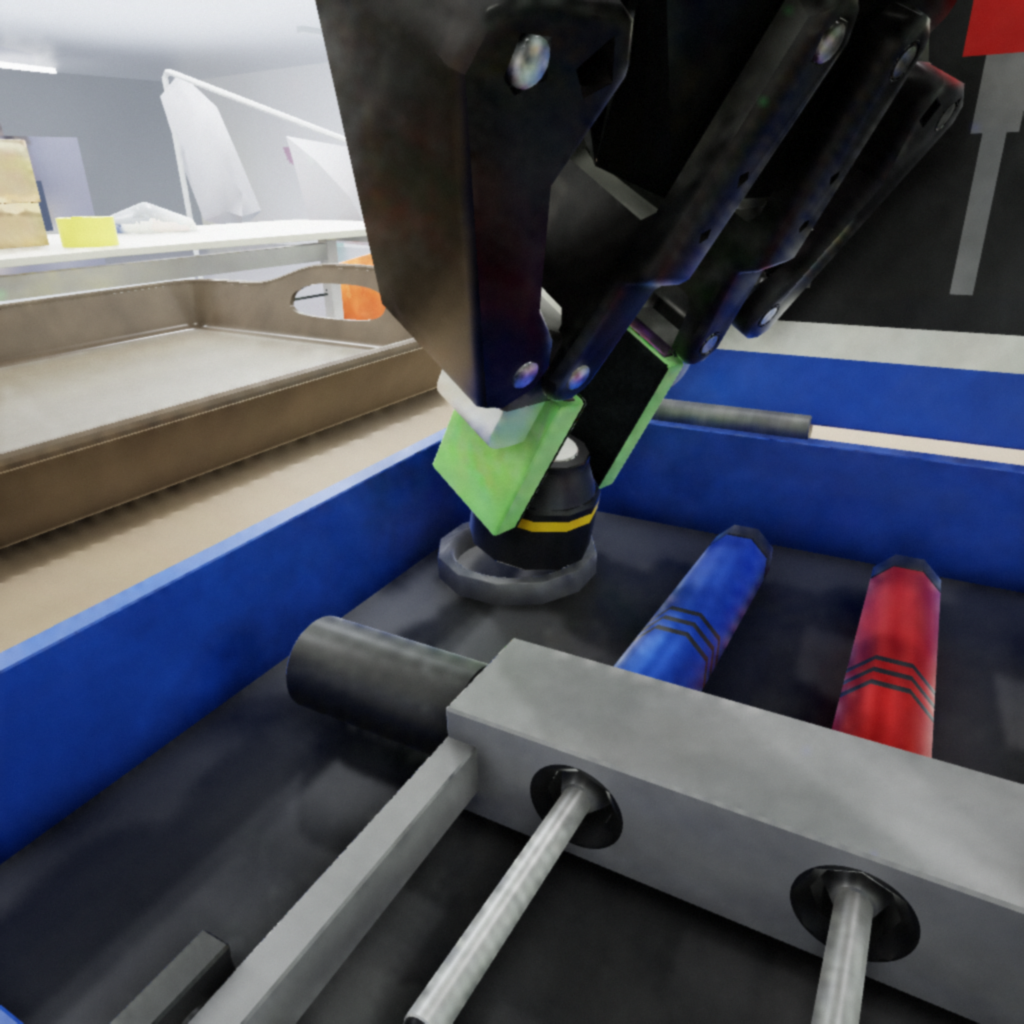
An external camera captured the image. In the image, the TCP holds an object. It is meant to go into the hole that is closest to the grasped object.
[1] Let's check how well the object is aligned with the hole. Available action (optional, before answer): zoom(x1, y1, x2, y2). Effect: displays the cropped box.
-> zoom(370, 390, 680, 700)
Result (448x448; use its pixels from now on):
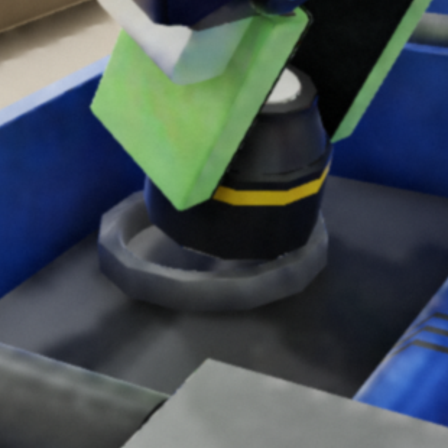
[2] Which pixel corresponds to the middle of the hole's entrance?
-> (212, 224)
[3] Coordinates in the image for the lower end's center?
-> (229, 212)
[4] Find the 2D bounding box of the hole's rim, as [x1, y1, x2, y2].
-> [119, 185, 305, 269]
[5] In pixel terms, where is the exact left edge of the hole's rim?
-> (118, 225)
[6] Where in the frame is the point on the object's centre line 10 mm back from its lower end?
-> (238, 161)
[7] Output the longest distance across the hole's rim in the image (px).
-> 186
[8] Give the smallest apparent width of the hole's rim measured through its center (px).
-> 84
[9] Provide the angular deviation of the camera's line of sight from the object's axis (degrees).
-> 57
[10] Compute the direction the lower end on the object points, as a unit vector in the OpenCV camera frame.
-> [-0.13, 0.84, 0.53]
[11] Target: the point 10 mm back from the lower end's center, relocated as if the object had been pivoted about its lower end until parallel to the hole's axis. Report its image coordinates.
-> (228, 156)
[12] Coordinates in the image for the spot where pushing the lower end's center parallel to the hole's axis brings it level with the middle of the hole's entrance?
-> (229, 232)
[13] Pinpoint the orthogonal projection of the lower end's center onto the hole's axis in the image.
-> (211, 204)
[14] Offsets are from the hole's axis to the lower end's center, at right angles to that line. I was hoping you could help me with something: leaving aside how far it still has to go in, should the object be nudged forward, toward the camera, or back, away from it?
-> back
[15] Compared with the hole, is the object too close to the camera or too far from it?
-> Too close
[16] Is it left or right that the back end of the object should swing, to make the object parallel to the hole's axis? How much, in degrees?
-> 9 degrees left
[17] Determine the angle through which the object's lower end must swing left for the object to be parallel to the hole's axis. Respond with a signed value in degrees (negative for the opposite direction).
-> -9
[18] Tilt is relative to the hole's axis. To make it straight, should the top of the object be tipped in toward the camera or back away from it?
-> It should be tipped 8 degrees back away from the camera.
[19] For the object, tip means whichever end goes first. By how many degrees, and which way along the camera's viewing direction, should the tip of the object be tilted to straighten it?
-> 8° toward the camera
